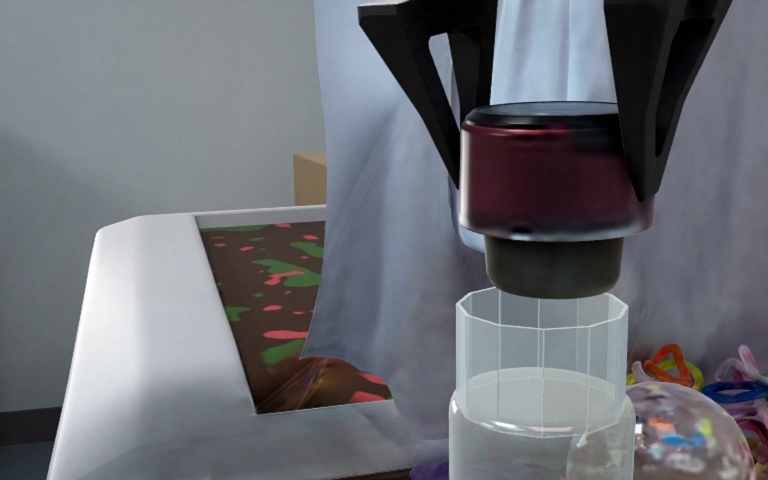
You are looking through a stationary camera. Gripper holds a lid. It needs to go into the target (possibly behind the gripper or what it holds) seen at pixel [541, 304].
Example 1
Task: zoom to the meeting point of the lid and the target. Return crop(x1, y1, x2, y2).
crop(360, 0, 750, 390)
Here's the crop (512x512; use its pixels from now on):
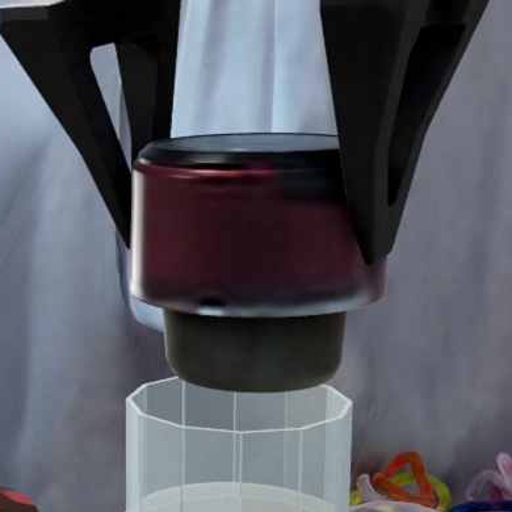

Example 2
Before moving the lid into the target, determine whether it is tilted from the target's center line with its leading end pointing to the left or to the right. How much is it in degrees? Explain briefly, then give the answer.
Leading end at [252, 372]
50 mm back along its center line: [255, 196]
If it were straight, that would be at [255, 196]
The difference has a component of 0.2 px to the right
At about 3.69 px/mm, that's 0.2 / 3.69 = 0.1 mm
Its back end leans asin(0.1 / 50) = 0° that way
Final answer: 0 deg

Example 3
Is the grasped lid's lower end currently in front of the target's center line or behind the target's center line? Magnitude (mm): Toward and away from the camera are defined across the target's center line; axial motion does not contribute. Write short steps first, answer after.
Leading end at [252, 372], target at [238, 400]
Gap along the axis ≈ 5.8 mm
Pushed straight in, it lands at [252, 392]
Its miss has a component of 7.8 px away from the viewer
Scale that way ≈ 0.95 px/mm
Offset = 7.8 / 0.95 = 8.2 mm
Final answer: 8.2 mm behind
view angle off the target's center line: 74 deg
